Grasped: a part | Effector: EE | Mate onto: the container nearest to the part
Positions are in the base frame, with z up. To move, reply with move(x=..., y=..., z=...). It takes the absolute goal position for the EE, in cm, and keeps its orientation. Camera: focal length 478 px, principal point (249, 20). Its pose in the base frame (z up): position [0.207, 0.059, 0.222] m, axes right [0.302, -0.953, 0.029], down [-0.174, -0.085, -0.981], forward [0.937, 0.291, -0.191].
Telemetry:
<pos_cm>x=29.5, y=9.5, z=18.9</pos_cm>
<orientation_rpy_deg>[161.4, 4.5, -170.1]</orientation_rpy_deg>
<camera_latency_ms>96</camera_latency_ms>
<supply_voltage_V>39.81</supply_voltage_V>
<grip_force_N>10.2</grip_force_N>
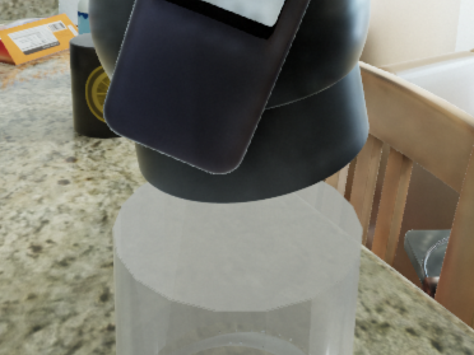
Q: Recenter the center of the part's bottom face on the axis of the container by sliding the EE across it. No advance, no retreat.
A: move(x=27.6, y=9.1, z=18.9)

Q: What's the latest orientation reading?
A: [161.4, 4.5, -170.1]
